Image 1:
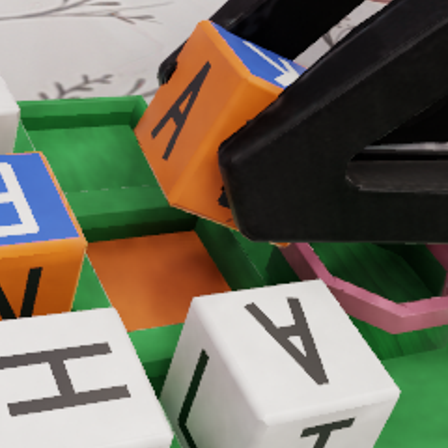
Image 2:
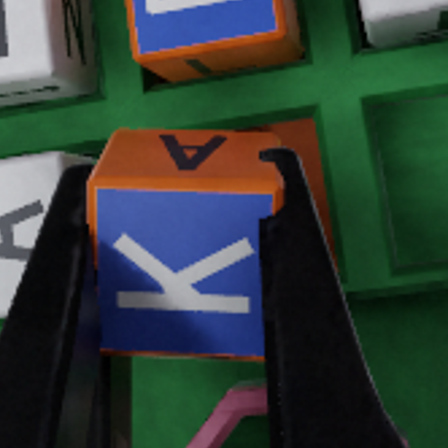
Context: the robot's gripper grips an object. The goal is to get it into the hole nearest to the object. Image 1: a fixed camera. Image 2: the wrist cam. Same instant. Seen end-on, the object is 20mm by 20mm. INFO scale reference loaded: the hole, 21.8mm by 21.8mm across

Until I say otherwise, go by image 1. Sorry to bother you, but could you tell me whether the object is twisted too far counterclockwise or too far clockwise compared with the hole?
Clockwise

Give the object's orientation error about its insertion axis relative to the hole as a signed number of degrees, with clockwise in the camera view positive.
12°

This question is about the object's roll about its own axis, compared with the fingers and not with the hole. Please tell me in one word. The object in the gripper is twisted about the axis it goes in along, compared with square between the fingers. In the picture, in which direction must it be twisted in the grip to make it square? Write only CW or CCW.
CCW

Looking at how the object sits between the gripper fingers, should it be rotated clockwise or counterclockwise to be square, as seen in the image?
Counterclockwise

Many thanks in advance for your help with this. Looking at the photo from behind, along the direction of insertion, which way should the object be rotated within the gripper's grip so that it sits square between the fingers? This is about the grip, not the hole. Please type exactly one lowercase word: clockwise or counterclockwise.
counterclockwise

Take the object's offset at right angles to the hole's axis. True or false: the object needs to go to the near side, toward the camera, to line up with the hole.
False

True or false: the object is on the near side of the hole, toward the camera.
True

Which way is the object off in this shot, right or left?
It's off to the right.

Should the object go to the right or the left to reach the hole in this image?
The left

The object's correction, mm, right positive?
-2 mm

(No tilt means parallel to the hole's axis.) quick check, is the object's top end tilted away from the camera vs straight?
yes

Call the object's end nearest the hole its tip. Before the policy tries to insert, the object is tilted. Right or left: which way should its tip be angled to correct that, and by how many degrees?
Right, 14 degrees

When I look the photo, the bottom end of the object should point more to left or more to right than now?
right

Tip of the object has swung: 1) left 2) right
1
